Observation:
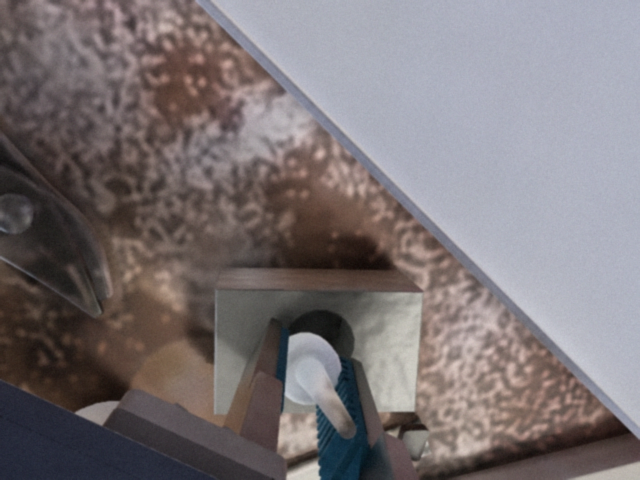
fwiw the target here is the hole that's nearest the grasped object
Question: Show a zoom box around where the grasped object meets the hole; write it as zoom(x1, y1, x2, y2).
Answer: zoom(200, 200, 480, 480)
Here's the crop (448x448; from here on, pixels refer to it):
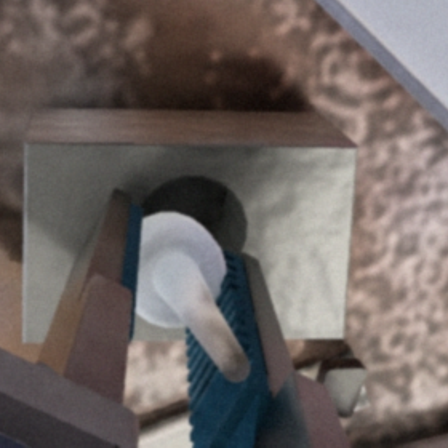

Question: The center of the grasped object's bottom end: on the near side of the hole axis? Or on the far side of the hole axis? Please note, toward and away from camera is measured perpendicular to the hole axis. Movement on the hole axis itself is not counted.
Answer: Far side

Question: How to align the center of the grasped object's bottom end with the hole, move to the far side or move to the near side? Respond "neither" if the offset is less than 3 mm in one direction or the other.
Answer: Near side

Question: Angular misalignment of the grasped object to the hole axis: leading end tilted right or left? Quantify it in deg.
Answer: Left, 5.0°

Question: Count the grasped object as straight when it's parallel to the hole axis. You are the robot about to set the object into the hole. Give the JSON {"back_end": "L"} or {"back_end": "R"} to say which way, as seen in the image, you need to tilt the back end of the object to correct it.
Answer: {"back_end": "L"}

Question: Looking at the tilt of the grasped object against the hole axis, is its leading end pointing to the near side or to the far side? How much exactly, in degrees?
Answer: Far side, 11.7°

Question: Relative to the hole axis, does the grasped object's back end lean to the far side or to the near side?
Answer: Near side

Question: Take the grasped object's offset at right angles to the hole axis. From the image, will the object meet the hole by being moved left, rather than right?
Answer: No
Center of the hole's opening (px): (191, 230)
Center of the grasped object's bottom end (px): (166, 261)
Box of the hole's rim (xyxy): [134, 175, 247, 284]
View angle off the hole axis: 21.2°
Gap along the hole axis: 2.3 mm
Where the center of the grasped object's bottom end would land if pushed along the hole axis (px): (165, 257)
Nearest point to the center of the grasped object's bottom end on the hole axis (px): (192, 234)
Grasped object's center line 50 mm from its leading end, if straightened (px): (194, 403)
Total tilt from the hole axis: 12.7°
